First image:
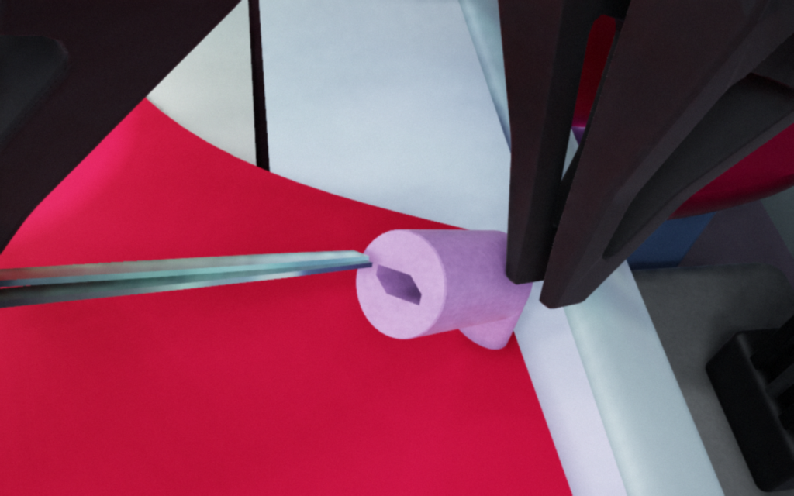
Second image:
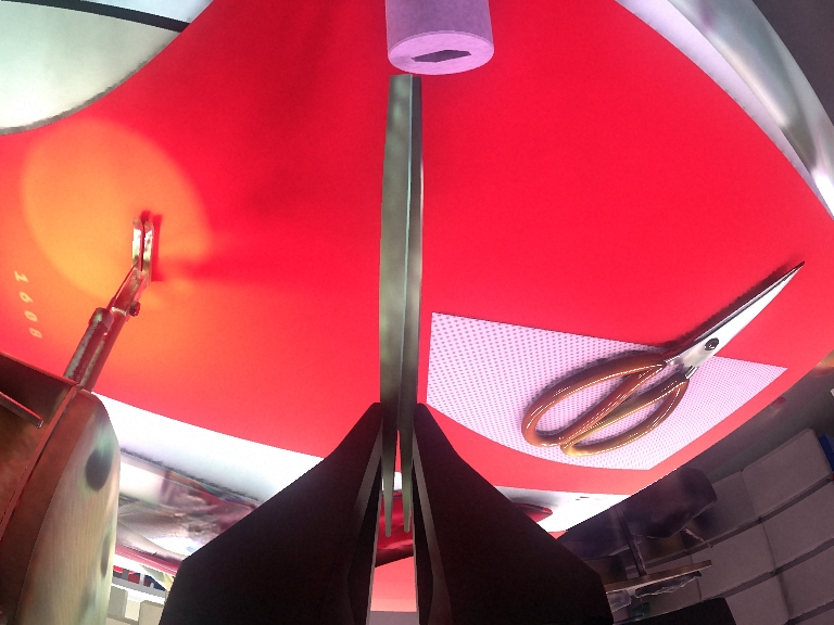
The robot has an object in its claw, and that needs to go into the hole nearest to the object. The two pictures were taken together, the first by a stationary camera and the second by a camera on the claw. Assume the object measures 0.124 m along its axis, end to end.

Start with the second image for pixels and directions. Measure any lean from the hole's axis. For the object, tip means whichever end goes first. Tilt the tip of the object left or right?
Left
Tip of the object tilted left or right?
Right
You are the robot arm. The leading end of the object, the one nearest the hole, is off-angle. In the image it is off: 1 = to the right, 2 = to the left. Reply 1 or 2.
1
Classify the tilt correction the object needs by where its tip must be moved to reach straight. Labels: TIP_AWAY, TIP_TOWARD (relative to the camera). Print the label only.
TIP_AWAY
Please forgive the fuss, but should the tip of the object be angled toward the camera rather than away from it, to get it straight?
No
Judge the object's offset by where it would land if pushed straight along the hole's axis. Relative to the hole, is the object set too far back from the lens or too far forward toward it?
Too far forward toward the lens, 1 mm.
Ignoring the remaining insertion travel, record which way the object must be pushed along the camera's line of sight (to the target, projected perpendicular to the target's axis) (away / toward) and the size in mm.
Away, 1 mm
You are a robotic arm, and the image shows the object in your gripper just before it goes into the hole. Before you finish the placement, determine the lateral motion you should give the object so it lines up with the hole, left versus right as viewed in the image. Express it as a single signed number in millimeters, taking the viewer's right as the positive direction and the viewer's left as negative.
+8 mm
